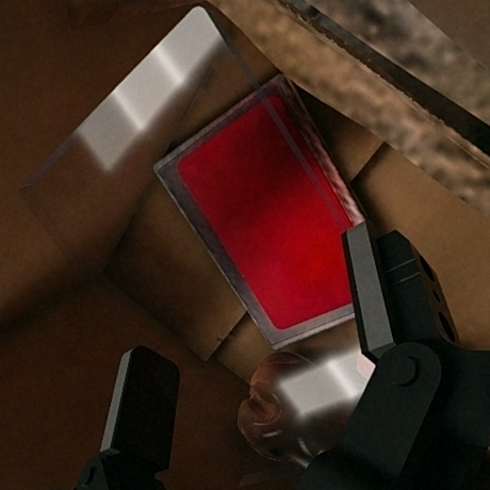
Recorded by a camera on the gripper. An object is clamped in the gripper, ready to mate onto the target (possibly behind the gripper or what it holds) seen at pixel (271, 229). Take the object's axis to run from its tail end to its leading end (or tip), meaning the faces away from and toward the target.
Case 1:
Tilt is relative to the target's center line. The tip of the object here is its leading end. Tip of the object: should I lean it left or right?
Left.
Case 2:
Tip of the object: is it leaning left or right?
Right.
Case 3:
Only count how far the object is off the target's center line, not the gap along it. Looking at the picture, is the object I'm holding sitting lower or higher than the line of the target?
higher
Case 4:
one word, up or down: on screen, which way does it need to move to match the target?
down
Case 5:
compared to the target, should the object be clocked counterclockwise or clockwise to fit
clockwise
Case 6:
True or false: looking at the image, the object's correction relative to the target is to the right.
False
